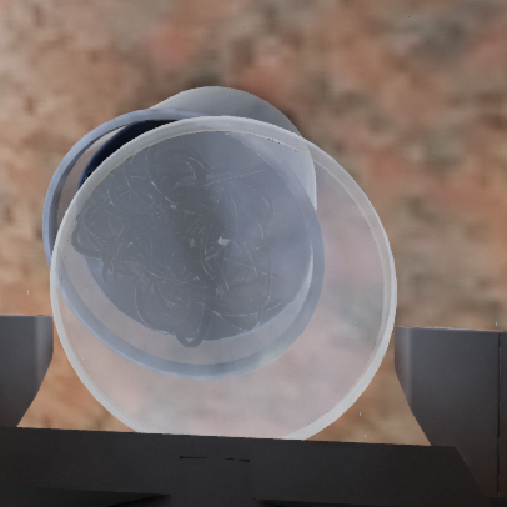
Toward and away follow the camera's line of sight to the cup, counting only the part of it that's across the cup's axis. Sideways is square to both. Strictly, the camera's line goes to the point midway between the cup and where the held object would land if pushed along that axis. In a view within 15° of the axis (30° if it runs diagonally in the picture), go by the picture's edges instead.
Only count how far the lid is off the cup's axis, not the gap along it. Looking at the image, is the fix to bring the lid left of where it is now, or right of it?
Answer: The fix is to bring it left.
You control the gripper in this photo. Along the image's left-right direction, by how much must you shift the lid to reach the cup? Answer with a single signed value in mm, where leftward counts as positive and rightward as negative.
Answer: +13.7 mm
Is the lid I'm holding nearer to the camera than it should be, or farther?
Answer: It's nearer than it should be.
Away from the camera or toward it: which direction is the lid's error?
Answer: Toward the camera.
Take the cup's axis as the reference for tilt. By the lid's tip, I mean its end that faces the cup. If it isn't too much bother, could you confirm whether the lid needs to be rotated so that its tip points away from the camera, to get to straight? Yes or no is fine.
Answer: No
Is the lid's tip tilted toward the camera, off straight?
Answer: No.
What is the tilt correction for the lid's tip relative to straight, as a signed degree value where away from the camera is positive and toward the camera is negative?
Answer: -14°
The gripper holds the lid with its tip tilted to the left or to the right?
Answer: The tip is tilted to the left.
